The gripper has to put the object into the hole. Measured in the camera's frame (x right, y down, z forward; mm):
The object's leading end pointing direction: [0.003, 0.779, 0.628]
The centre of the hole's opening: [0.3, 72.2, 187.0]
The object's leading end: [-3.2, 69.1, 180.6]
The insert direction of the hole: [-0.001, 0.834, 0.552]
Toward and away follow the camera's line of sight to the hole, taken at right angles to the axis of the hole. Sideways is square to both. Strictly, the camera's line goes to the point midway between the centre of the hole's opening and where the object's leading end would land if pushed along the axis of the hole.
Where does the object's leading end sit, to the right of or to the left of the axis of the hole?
Left

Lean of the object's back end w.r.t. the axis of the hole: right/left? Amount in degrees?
0 degrees

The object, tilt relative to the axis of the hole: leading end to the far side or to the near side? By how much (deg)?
Far side, 5 degrees

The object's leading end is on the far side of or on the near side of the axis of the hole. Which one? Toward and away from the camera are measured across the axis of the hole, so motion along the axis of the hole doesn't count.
Near side
